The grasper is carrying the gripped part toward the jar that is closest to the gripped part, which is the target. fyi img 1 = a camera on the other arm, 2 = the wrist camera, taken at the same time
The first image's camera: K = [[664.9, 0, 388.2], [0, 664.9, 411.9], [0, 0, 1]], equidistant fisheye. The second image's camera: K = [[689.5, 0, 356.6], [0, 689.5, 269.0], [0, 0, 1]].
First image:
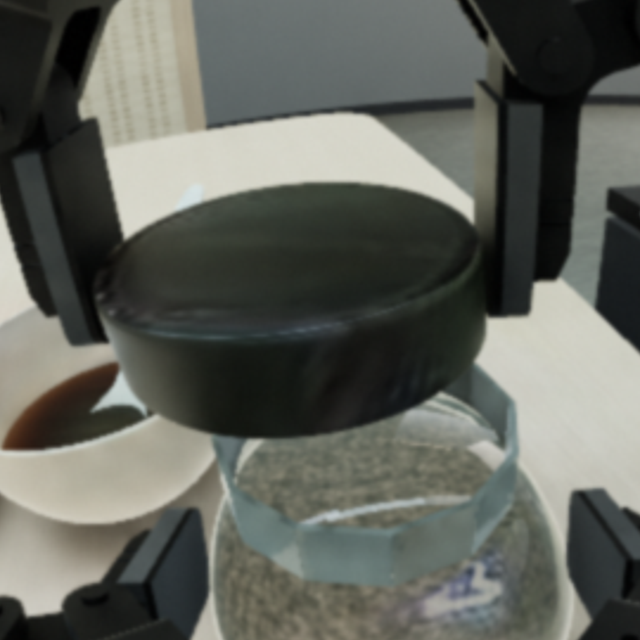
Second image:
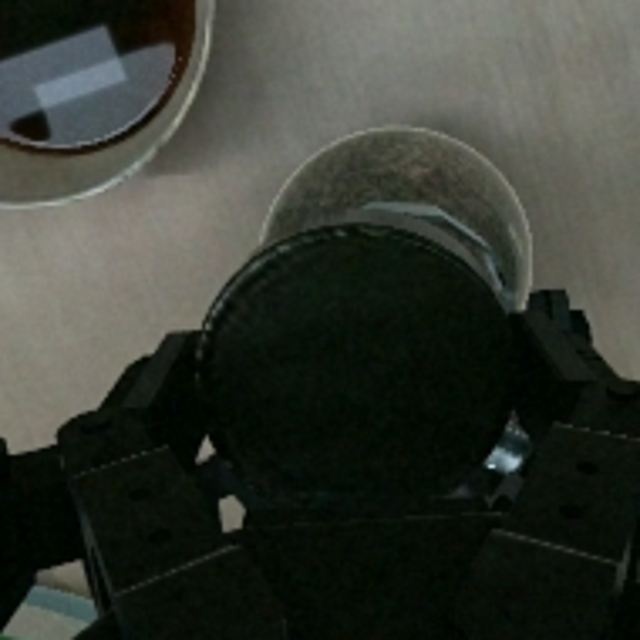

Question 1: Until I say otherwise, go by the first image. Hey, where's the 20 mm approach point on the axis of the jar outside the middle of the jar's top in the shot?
[358, 331]
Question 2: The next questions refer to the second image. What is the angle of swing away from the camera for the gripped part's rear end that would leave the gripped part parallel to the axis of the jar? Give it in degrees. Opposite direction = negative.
0
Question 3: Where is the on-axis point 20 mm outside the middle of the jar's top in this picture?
[405, 358]
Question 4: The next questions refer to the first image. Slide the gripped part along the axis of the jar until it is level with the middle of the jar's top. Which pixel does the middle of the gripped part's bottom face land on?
[312, 414]
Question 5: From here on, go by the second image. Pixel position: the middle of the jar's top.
[398, 327]
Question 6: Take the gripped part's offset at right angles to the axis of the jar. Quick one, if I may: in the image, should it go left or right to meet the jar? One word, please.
right
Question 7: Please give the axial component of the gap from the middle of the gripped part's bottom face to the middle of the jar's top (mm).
20.8 mm
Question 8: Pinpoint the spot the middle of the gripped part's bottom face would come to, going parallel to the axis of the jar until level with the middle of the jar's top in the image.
[357, 320]
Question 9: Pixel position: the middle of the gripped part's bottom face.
[359, 351]
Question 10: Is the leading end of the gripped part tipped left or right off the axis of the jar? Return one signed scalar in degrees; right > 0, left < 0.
0
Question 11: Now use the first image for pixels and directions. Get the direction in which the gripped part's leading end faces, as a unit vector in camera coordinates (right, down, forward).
[0.04, 0.80, 0.60]
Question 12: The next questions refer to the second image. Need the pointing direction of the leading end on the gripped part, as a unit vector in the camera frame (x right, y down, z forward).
[-0.03, -0.28, 0.96]
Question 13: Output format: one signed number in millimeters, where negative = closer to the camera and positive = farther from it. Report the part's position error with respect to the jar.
-3.8
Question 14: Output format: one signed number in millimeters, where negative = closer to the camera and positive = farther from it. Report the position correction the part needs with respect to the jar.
3.8
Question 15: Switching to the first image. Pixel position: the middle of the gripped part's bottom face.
[301, 323]
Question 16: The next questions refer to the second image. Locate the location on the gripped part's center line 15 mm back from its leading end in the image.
[362, 380]
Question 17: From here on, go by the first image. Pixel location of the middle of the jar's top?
[365, 419]
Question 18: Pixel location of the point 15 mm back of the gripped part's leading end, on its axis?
[292, 248]
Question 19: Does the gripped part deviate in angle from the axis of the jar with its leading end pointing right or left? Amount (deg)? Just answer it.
0°
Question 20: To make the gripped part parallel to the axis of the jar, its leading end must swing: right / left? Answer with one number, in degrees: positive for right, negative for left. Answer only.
0
